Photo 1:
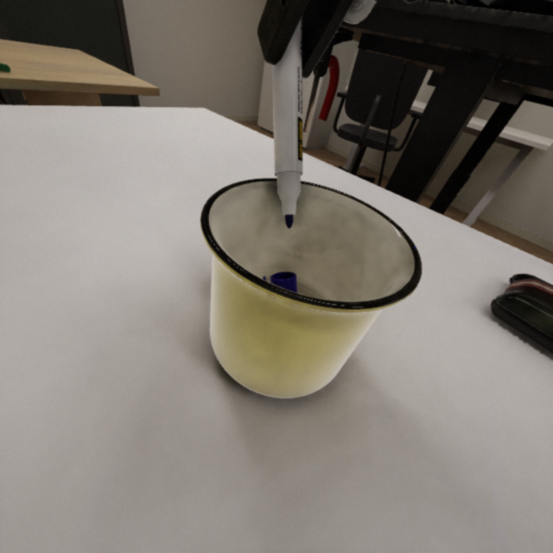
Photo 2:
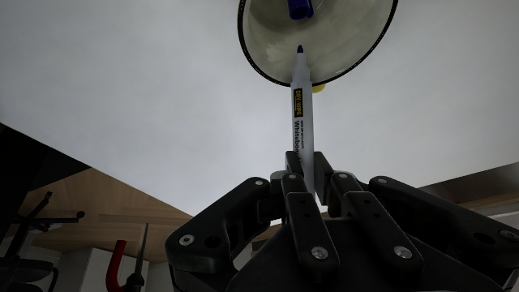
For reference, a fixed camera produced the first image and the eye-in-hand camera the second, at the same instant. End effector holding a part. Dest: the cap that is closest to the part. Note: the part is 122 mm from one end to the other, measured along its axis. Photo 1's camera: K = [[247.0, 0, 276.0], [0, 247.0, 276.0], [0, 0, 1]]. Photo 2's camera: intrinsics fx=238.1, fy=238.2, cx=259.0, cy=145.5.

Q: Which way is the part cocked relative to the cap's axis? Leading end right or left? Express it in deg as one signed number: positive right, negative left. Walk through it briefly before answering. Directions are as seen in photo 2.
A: Leading end at (299,44)
50 mm back along its center line: (302,112)
If it were straight, that would be at (312,110)
The difference has a component of 10.6 px left
At about 1.45 px/mm, that's 10.6 / 1.45 = 7.3 mm
Its rear end leans asin(7.3 / 50) = 8° that way, so its leading end points right
Answer: 8
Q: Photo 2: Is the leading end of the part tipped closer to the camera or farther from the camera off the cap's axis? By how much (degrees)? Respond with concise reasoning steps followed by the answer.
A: If it were straight, the part would be seen about 61° from end-on
It's seen about 64° from end-on
Its rear end leans 64 - 61 = 3° farther from the camera, so its leading end points closer to the camera
Answer: closer, 3 degrees
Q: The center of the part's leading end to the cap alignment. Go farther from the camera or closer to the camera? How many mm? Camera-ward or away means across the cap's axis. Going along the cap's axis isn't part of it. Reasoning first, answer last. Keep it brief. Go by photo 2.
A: Photo 2: leading end at (299,44), cap at (299,13)
Photo 1: leading end at (289,228), cap at (283,275)
Let g be the gap along the axis, d the offset away from photo 2's camera, and s the offset to the right in photo 2
s ≈ -4.2 mm
In photo 2 it looks 19.9 mm out along the axis: 0.82 g + 0.57 d + 0.01 s = 19.9
In photo 1 it looks 5.7 mm across the axis (right is positive): -0.72 d - 0.69 s = 5.7
Solving: g = 27.0 mm, d = -3.9 mm
Answer: farther, 3.9 mm
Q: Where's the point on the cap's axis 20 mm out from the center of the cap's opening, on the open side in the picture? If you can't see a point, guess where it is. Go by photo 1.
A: (280,242)
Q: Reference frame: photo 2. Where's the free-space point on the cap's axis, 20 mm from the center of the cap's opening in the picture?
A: (304,37)
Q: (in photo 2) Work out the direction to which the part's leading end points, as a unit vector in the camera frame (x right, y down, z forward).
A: [-0.02, -1.00, 0.06]
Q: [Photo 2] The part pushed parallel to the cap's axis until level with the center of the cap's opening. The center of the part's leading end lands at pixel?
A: (293,11)
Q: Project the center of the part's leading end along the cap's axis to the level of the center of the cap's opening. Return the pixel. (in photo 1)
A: (292,274)
